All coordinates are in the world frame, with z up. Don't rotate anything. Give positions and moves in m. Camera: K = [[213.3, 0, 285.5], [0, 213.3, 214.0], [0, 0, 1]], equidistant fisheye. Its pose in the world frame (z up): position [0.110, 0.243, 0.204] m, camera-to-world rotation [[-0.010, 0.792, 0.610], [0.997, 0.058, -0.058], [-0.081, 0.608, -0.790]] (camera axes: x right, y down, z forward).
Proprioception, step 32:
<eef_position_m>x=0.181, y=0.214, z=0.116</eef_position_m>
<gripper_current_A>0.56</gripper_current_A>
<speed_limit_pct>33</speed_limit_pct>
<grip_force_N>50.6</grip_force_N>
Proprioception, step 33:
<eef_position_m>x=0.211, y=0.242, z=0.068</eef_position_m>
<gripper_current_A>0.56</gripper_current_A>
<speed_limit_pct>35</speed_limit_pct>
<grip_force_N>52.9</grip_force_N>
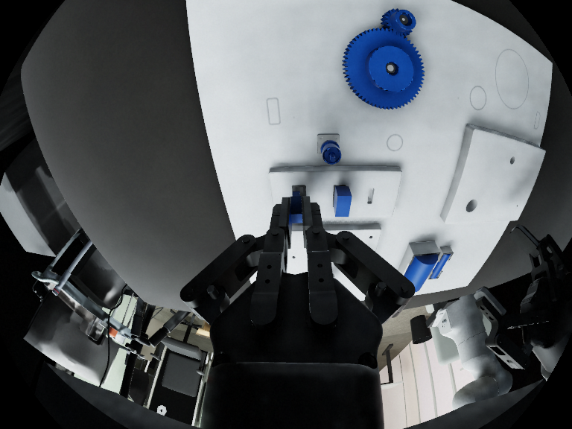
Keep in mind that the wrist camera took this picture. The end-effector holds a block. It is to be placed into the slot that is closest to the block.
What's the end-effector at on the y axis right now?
0.242 m
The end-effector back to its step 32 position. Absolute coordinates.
x=0.181, y=0.214, z=0.116
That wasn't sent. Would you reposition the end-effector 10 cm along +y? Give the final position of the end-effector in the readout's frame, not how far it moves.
x=0.211, y=0.342, z=0.068
